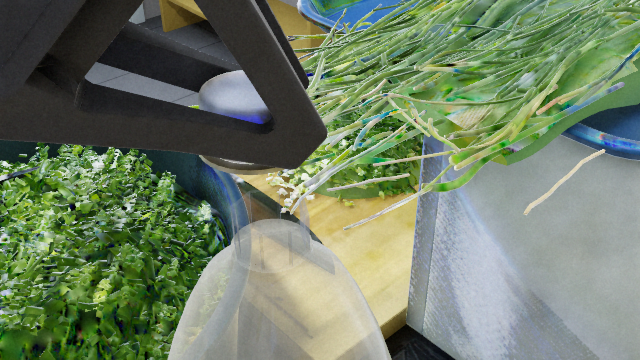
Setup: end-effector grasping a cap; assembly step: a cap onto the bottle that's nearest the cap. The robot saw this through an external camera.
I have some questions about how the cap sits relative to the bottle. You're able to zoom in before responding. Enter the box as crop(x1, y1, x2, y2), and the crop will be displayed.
crop(150, 80, 410, 340)
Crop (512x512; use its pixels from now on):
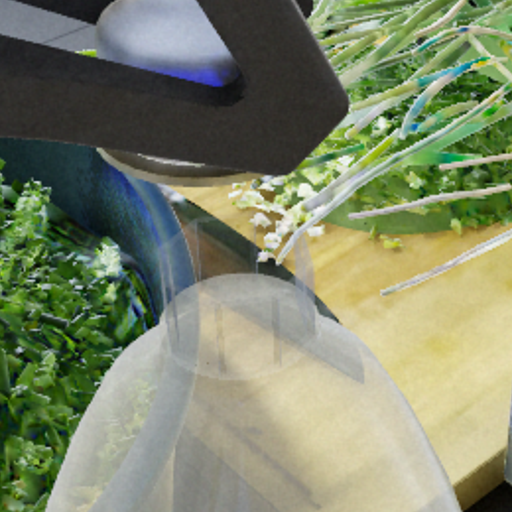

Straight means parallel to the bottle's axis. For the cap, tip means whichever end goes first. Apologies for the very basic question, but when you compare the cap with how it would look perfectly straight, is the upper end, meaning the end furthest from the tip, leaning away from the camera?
Yes

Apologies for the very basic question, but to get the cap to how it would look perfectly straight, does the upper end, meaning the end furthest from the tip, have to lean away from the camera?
No

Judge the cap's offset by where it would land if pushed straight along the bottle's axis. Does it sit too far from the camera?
No.
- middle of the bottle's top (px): [235, 257]
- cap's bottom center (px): [205, 129]
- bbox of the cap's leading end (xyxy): [94, 79, 315, 186]
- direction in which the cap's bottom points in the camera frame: [-0.01, 0.85, 0.53]
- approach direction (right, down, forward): [0.00, 0.81, 0.59]

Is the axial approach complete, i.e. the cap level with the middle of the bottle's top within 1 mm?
no
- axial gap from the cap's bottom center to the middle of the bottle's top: 27 mm
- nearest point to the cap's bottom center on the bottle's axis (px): [226, 118]
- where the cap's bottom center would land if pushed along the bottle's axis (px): [215, 268]
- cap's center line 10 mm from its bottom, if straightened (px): [201, 70]
